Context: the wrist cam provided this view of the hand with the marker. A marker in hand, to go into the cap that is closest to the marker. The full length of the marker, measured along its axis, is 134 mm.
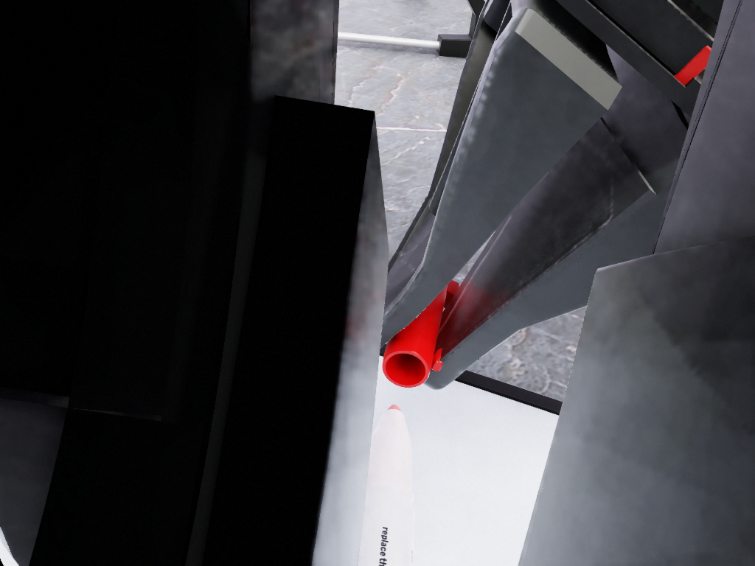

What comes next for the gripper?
Swing the marker's back end 4° to the left and 12° away from the viewer, pivoting on its leading end. Move the marker 1.7 mm away from the viewer. Then slide it straight in.

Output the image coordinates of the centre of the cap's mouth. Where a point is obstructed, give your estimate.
(405, 369)

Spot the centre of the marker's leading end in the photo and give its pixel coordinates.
(394, 407)

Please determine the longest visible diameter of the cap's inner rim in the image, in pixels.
41

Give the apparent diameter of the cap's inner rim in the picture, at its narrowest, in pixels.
31

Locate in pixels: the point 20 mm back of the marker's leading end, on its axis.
(388, 465)

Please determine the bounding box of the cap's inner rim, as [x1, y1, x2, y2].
[385, 353, 425, 385]

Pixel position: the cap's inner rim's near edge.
(409, 353)

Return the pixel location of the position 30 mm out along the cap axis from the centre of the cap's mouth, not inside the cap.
(381, 471)

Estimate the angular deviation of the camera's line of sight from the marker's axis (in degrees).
31

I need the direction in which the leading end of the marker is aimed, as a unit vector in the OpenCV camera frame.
[0.07, -0.37, 0.93]

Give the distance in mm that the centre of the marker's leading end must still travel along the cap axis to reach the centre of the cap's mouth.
14.2 mm

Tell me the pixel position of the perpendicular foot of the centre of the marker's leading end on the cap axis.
(394, 413)

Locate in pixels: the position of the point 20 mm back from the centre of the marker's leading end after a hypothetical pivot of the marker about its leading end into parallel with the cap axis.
(376, 481)
